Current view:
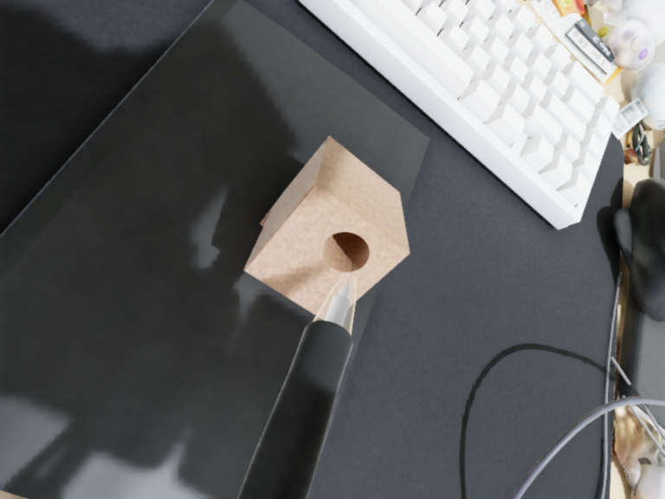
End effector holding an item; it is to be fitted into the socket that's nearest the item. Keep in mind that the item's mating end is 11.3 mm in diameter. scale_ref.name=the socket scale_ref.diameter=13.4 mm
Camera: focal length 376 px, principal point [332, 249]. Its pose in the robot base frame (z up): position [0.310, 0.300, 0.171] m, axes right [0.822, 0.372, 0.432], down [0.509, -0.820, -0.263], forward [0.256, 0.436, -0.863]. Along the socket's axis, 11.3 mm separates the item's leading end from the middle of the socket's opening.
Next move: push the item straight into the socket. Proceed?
Not yet. Swing the item's back end 12 deg right and 14 deg closer to the camera, pivoting on its leading end. Move the item 1.5 mm left. Then slide it straight in.
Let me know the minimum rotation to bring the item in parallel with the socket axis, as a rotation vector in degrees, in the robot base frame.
[-18, 2, 2]
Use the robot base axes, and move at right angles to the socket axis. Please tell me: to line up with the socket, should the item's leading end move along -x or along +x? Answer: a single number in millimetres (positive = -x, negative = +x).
1.3
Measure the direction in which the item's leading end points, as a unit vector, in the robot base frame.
[0.05, 0.96, -0.26]
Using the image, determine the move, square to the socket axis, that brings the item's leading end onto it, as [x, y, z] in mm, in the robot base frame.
[-1.3, -0.5, -0.7]
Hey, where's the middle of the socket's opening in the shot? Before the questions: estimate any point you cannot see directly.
[345, 252]
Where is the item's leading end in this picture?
[349, 277]
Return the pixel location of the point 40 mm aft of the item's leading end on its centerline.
[293, 438]
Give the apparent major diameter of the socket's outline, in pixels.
48 px
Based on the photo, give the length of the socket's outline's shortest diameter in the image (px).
40 px
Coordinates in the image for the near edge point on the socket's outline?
[347, 232]
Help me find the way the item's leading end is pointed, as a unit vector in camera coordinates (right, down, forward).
[0.29, -0.70, 0.66]
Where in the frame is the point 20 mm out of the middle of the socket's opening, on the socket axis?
[341, 299]
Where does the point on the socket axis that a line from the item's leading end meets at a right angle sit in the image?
[343, 277]
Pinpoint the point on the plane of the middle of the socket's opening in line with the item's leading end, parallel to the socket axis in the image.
[351, 253]
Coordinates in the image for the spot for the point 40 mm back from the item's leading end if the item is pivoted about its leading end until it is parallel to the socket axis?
[339, 423]
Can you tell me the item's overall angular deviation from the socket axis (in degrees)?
18 deg
